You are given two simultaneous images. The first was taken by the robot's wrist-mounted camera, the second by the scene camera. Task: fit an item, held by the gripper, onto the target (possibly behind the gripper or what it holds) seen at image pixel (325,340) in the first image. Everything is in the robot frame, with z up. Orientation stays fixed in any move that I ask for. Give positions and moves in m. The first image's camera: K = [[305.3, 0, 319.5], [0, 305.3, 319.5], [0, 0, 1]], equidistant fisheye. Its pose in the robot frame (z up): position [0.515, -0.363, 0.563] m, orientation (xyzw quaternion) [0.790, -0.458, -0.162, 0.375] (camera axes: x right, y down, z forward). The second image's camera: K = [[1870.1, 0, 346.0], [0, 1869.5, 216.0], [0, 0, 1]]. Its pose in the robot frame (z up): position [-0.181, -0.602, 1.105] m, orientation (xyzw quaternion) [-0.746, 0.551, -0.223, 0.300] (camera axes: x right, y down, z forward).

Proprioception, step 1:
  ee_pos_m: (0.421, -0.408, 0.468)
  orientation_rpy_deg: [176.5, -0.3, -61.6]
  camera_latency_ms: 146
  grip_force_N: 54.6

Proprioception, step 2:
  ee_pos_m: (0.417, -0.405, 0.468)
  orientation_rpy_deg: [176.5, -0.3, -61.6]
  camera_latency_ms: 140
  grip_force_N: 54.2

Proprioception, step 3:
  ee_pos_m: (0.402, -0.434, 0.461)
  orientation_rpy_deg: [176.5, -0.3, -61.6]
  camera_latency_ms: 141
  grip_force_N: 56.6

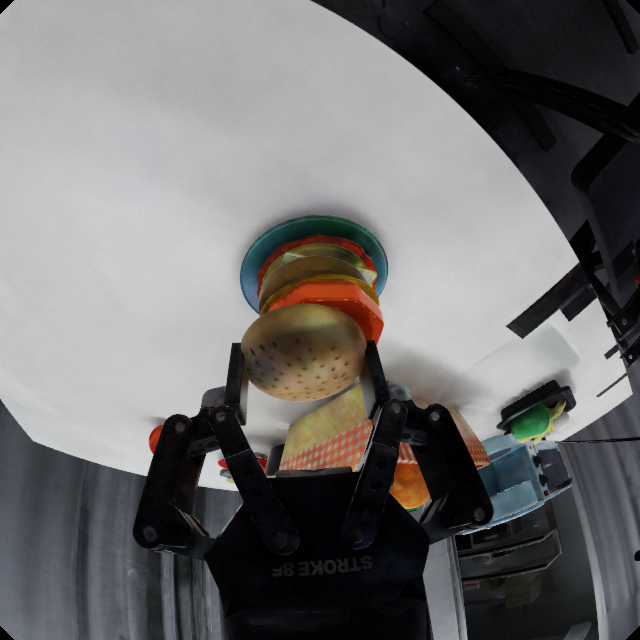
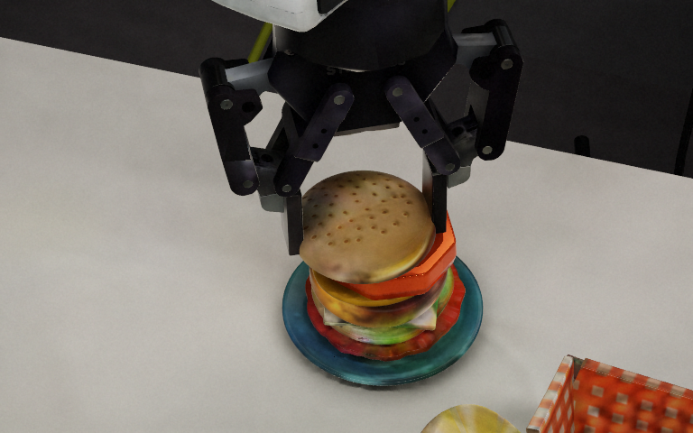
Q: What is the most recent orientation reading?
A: [176.5, -0.3, -61.6]
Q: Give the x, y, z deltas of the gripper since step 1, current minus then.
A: (-0.019, -0.026, -0.007)
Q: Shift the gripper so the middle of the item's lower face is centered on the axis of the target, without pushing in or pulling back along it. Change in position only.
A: (0.009, -0.009, 0.000)
